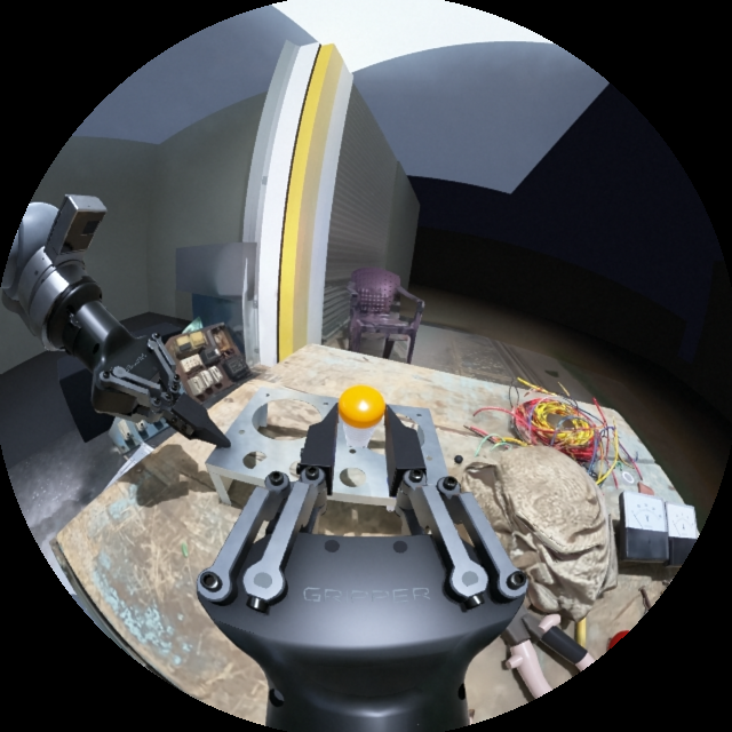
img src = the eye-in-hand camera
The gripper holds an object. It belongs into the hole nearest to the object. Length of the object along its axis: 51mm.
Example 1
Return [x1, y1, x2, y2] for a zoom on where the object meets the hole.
[280, 370, 450, 540]
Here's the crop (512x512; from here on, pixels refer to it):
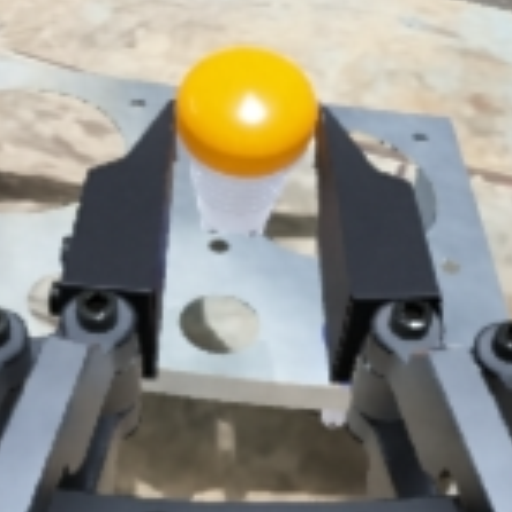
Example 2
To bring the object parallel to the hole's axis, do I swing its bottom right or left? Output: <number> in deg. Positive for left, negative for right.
0
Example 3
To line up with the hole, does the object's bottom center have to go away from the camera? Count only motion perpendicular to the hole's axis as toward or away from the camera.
No
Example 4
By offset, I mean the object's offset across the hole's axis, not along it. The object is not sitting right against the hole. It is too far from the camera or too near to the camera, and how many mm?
Too far from the camera, by 4.0 mm.
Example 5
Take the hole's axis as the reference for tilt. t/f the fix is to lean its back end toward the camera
false
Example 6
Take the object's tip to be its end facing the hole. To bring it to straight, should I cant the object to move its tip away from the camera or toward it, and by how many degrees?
Tip toward the camera, 20°
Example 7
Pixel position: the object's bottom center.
(232, 216)
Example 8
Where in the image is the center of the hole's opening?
(219, 323)
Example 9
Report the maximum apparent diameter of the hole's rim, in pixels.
82
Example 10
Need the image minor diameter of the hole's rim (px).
60
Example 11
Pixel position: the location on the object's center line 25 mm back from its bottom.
(239, 161)
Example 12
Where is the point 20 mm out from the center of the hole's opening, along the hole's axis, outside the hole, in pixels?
(226, 271)
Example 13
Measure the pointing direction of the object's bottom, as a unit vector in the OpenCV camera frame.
[-0.09, 0.71, 0.70]
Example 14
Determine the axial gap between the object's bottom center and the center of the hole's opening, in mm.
35.1
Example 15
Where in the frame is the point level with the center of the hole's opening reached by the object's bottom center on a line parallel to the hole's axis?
(219, 312)
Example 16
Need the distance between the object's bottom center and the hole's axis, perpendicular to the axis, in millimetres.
4.0
